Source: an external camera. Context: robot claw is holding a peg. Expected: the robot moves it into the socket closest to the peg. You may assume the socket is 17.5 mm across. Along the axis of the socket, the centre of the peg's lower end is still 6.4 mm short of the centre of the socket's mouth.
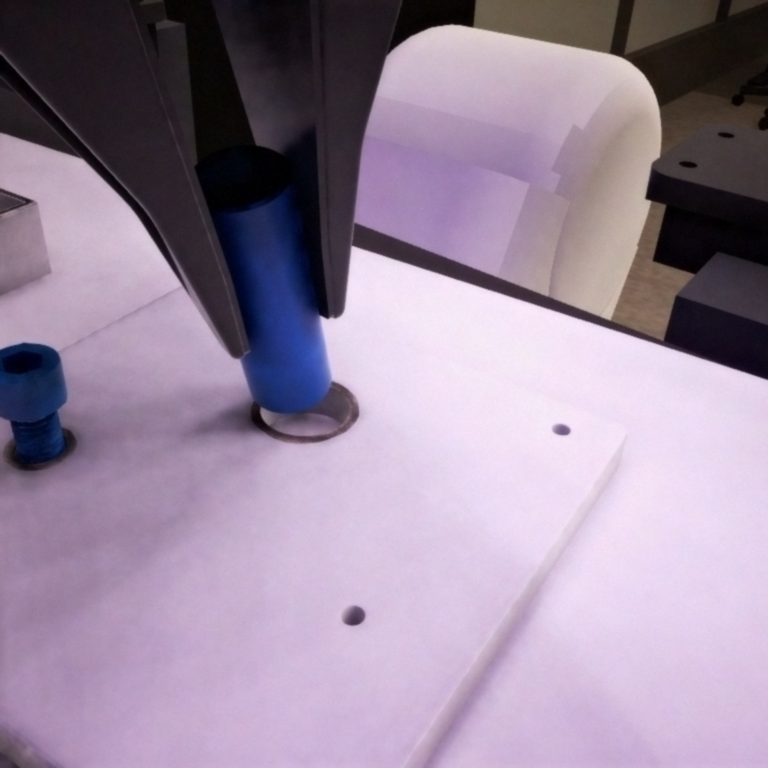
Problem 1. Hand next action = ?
Swing the peg's top 8 degrees to the right and 16 degrees away from the viewer, pivoting on its leading end. Move the peg 2.7 mm to the right. Then slide it straight in.
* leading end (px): (290, 382)
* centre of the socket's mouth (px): (305, 408)
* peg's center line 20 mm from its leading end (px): (272, 310)
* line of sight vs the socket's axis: 53 degrees
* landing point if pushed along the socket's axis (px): (291, 408)
